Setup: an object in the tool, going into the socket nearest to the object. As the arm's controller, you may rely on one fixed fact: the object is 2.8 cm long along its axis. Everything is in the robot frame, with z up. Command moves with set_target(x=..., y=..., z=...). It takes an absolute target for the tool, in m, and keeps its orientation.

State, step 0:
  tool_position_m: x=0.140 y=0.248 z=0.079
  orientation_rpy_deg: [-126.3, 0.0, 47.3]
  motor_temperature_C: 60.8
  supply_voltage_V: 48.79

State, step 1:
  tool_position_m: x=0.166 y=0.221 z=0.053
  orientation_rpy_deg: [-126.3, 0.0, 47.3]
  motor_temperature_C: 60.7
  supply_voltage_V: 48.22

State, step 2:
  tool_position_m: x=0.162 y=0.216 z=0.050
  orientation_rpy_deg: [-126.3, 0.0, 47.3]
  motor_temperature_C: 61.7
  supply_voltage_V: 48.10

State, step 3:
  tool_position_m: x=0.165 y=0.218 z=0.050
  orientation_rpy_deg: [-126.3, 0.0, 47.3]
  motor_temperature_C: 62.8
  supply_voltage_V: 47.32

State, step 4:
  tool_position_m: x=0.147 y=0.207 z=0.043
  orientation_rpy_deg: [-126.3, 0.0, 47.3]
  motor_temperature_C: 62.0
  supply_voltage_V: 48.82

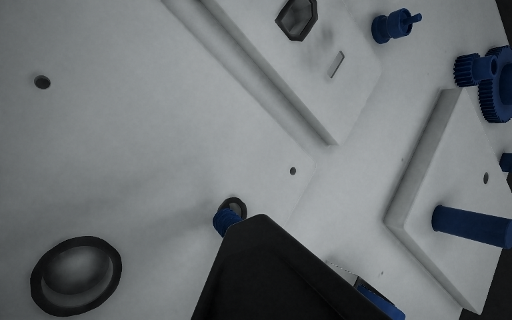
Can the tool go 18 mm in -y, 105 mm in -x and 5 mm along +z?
set_target(x=0.042, y=0.189, z=0.048)
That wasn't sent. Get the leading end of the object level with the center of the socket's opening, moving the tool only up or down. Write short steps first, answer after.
Now at x=0.147 y=0.207 z=0.043
Move by x=0.000 y=0.000 z=-0.008
x: 0.147 + 0.000 = 0.147
y: 0.207 + 0.000 = 0.207
z: 0.043 - 0.008 = 0.035
=> set_target(x=0.147, y=0.207, z=0.035)
